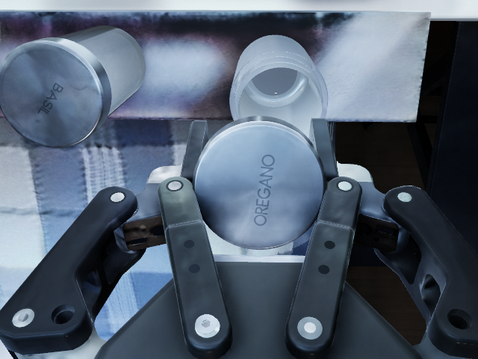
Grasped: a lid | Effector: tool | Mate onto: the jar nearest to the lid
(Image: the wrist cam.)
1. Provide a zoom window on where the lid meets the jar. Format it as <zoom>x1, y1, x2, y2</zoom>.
<zoom>110, 20, 380, 290</zoom>
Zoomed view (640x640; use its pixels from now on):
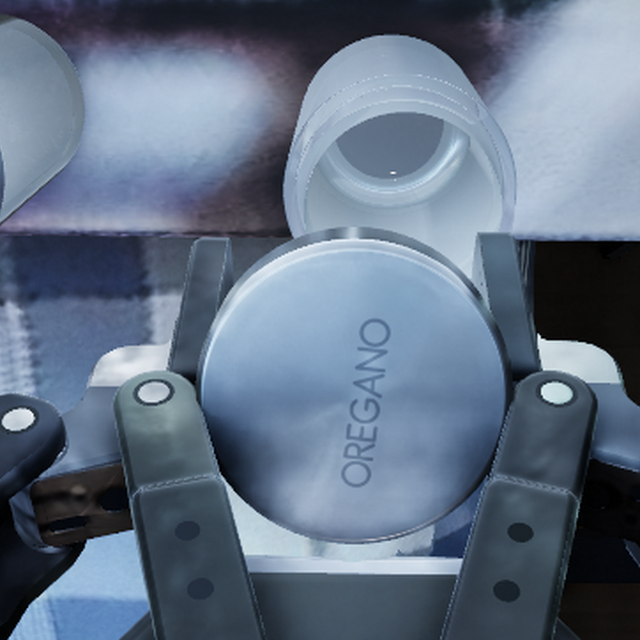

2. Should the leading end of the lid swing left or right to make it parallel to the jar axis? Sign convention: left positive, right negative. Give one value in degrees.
-1

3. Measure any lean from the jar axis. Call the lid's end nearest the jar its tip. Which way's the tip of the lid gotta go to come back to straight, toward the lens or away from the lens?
Toward

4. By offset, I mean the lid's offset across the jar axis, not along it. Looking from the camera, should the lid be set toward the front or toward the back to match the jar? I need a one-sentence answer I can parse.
It should be set toward the front.

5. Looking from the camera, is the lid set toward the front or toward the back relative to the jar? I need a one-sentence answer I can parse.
It is set toward the back.

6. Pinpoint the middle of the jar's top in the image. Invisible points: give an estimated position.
(402, 212)

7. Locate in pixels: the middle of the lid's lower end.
(353, 373)

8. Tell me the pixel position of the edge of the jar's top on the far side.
(410, 318)

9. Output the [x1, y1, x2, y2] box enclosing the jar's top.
[290, 97, 516, 318]

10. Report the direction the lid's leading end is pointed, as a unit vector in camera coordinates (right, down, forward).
[0.03, -0.28, 0.96]

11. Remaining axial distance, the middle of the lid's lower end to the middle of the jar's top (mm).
Hard to tell when looking along the axis: about 23 to 45 mm. A side view would settle it.

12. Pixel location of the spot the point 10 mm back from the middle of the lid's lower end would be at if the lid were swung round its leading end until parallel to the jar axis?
(353, 399)

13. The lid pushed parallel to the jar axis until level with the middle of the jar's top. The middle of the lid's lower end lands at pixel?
(352, 302)
